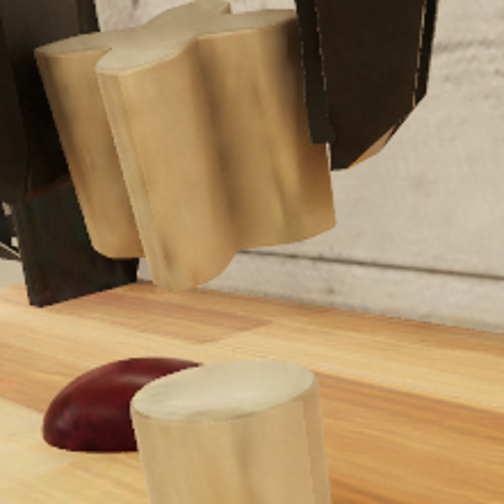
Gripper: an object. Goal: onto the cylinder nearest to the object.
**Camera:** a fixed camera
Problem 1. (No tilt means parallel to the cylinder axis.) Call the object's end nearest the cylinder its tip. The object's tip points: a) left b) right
b
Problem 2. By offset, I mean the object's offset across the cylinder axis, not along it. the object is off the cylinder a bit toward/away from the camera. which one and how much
toward, 9.8 mm
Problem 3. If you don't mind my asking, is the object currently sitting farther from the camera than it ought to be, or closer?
closer
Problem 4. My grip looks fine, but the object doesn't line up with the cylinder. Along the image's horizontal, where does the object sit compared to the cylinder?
To the right of it.
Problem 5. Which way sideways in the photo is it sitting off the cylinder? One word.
right
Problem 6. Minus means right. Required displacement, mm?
1.8 mm
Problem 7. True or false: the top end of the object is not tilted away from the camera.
True
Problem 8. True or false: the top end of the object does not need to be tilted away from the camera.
False
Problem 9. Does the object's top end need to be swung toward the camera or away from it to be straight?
The top end needs to be swung away from the camera.
